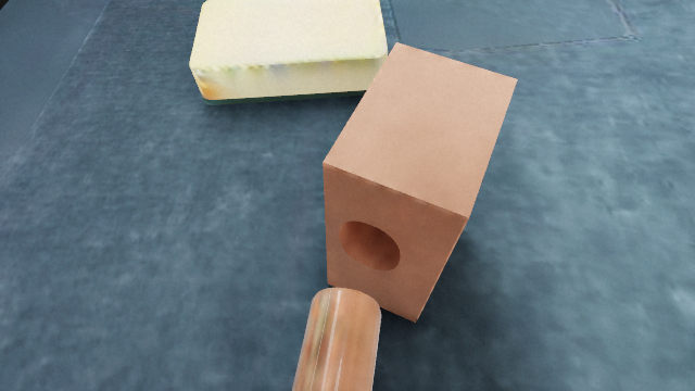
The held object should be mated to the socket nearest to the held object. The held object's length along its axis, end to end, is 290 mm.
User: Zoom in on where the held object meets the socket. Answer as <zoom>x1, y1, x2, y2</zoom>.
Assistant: <zoom>230, 121, 500, 391</zoom>
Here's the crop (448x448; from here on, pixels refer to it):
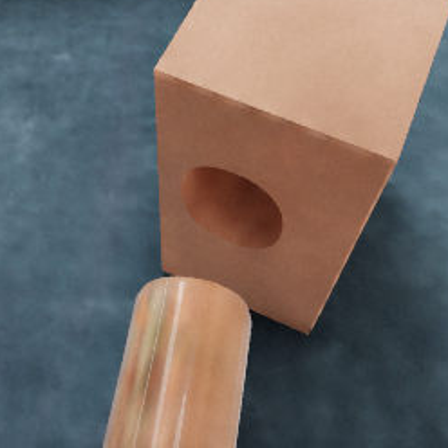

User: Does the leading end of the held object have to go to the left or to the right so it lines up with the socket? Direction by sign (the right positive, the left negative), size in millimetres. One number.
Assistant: -1.8

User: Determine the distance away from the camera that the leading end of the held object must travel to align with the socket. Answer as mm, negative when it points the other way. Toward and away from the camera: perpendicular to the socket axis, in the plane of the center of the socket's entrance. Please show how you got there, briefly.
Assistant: Leading end at [194, 308], socket at [230, 210]
Gap along the axis ≈ 23.6 mm
Pushed straight in, it lands at [243, 203]
Its miss has a component of 11.7 px nearer to the camera
Scale that way ≈ 2.17 px/mm
Offset = 11.7 / 2.17 = 5.4 mm
Answer: +5.4

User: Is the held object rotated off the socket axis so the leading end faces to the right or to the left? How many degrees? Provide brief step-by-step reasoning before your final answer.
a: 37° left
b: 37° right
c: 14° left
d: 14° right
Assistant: Leading end at [194, 308]
20 mm back along its center line: [174, 420]
If it were straight, that would be at [145, 413]
The difference has a component of 28.9 px to the right
At about 6.04 px/mm, that's 28.9 / 6.04 = 4.8 mm
Its back end leans asin(4.8 / 20) = 14° that way, so its leading end points to the left
Answer: c

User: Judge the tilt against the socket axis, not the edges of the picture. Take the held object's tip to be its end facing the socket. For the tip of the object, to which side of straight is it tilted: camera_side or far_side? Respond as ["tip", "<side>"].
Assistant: ["tip", "far_side"]

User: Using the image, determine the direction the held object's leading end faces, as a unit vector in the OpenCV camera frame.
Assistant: [0.17, -0.78, 0.60]

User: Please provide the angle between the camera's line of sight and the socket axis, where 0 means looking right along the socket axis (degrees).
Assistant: 64°
